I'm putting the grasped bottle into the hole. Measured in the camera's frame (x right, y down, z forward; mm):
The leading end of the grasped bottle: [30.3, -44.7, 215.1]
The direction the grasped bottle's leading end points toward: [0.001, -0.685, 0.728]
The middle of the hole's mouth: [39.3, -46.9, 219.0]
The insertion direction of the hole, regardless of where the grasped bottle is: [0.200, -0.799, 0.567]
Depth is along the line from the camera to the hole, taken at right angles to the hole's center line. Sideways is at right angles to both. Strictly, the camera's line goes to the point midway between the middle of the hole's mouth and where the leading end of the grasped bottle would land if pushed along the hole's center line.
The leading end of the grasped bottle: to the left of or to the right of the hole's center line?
Left

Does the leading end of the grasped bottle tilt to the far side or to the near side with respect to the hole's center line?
Far side

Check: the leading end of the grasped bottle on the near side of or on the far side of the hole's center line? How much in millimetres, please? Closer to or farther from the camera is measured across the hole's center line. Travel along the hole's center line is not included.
Near side, 2.0 mm

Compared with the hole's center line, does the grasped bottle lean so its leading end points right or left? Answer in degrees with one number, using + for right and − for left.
-11
